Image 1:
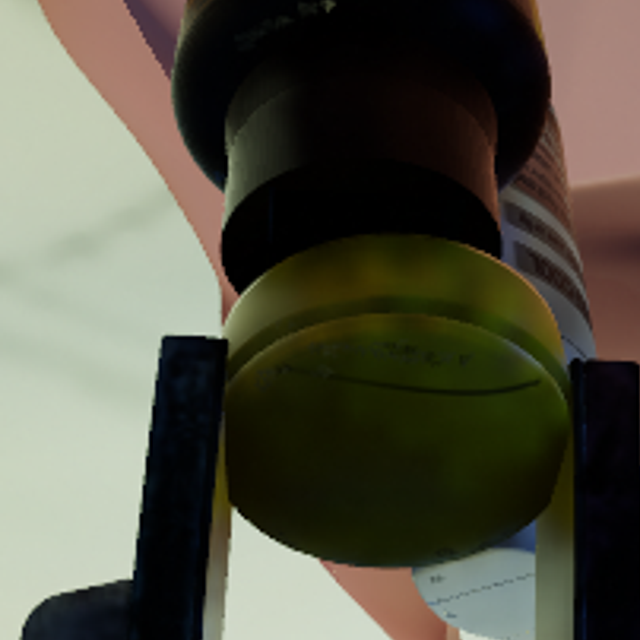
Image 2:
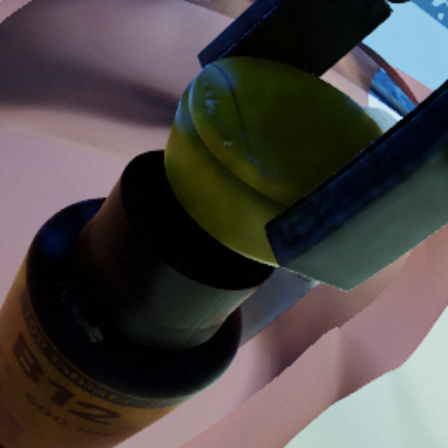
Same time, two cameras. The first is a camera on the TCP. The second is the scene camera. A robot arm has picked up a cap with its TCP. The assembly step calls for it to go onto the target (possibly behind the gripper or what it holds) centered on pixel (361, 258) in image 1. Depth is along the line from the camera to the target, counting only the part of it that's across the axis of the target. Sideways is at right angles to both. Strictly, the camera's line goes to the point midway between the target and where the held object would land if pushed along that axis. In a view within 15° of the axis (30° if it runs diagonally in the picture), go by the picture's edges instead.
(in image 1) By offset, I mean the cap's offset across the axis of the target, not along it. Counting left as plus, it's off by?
-3.2 mm
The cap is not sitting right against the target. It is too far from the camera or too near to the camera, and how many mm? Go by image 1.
Too far from the camera, by 11.1 mm.
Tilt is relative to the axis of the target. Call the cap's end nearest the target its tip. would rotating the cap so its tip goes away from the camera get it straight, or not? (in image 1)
no
